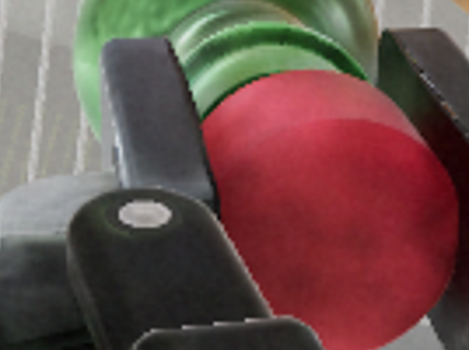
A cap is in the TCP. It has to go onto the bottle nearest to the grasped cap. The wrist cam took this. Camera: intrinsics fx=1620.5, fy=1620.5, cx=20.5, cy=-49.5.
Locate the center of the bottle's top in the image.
(288, 174)

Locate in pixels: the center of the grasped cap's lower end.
(299, 184)

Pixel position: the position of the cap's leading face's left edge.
(175, 188)

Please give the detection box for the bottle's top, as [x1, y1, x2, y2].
[183, 70, 393, 276]

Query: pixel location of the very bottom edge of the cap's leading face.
(291, 296)

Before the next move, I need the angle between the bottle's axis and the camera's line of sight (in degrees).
13 degrees

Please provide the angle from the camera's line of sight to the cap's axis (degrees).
28 degrees

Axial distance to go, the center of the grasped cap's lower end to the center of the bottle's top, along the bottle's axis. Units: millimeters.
Hard to tell from nearly end-on: about 3 to 21 mm. A side view would help.

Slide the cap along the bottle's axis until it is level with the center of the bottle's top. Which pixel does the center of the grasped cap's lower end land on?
(292, 171)

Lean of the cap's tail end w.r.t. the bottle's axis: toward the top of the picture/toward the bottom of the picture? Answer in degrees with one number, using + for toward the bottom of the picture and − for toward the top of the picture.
12

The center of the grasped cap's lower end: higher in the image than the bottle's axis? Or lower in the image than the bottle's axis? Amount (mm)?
Higher, 0.3 mm
